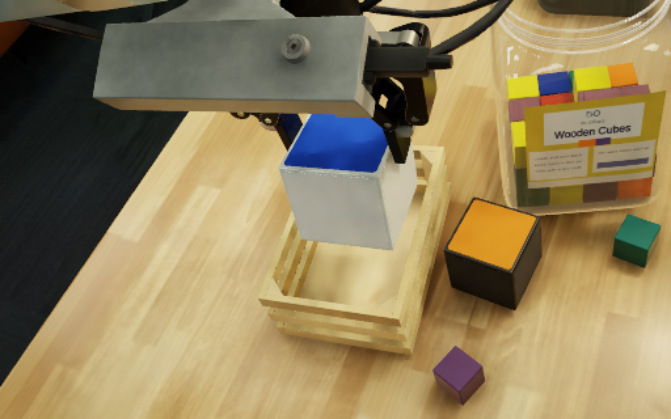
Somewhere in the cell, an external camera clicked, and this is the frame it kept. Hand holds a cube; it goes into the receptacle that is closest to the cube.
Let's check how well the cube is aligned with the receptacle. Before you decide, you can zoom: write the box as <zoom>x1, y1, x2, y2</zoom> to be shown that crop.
<zoom>250, 40, 600, 390</zoom>
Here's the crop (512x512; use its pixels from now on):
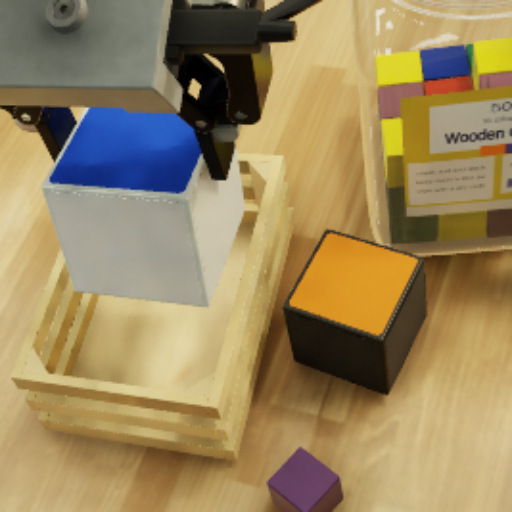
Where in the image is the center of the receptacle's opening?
(152,261)
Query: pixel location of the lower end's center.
(161,250)
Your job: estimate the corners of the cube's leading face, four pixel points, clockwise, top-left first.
(119,198), (246,209), (209,309), (74,292)
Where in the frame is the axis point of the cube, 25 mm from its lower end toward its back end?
(153,214)
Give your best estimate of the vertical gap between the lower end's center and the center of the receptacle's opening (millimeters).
19 mm
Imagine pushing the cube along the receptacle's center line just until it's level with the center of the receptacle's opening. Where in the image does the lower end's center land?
(169,272)
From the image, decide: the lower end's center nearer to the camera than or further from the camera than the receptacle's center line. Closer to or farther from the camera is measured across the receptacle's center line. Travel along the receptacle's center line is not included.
Nearer
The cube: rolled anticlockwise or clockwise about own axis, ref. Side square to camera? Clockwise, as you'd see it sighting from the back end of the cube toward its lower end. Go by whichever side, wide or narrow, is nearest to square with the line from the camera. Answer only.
Clockwise
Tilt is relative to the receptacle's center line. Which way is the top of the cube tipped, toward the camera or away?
away
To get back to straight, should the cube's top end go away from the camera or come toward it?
Toward
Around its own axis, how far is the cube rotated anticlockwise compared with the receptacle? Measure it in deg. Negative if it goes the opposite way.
-0.4
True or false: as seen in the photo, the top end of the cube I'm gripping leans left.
False
